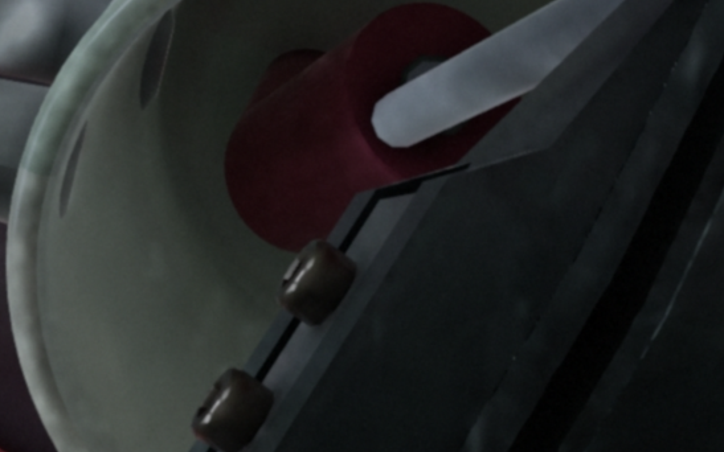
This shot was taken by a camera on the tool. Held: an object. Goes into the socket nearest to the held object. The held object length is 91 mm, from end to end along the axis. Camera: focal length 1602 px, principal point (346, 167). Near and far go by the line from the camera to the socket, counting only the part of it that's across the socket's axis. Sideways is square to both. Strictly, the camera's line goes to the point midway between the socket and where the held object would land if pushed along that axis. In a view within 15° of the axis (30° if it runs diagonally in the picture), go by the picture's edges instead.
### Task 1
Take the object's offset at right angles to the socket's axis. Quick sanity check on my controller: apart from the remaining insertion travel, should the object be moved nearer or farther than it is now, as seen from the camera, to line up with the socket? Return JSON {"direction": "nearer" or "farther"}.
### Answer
{"direction": "farther"}

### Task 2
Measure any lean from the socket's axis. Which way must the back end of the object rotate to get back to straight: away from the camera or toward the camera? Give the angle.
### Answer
Away from the camera, 5°

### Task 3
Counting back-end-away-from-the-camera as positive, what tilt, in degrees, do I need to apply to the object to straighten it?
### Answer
5 degrees
